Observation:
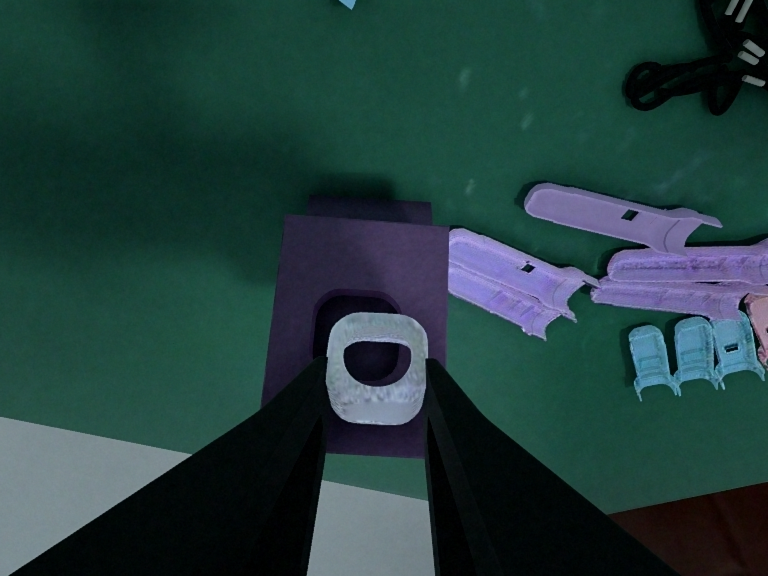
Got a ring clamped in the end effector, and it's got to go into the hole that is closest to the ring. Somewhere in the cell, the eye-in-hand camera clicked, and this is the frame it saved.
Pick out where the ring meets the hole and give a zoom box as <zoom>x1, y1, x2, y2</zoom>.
<zoom>240, 200, 580, 540</zoom>
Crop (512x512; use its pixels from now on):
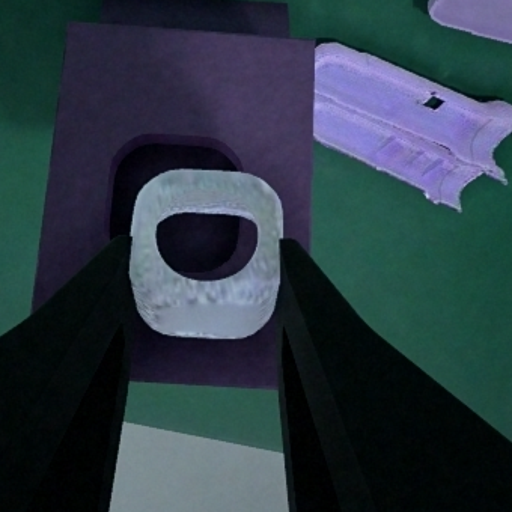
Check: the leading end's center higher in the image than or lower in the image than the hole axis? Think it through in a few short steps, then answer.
Leading end at (206, 269), hole at (175, 201)
Gap along the axis ≈ 11.3 mm
Pushed straight in, it lands at (205, 271)
Its miss has a component of 70.5 px toward the bottom of the picture
Scale that way ≈ 4.82 px/mm
Offset = 70.5 / 4.82 = 14.6 mm
=> Lower
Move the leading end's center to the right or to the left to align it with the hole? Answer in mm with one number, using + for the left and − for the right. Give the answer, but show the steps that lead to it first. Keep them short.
Leading end at (206, 269), hole at (175, 201)
Gap along the axis ≈ 11.3 mm
Pushed straight in, it lands at (205, 271)
Its miss has a component of 30.9 px to the right
Scale that way ≈ 4.78 px/mm
Offset = 30.9 / 4.78 = 6.5 mm
=> 6.5
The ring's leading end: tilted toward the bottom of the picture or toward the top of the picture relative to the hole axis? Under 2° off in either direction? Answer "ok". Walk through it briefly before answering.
Leading end at (206, 269)
10 mm back along its center line: (206, 245)
If it were straight, that would be at (208, 266)
The difference has a component of 21.0 px toward the top of the picture
At about 5.77 px/mm, that's 21.0 / 5.77 = 3.6 mm
Its rear end leans asin(3.6 / 10) = 21° that way, so its leading end points toward the bottom of the picture
=> Down
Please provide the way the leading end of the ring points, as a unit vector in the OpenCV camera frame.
[-0.02, 0.59, 0.81]
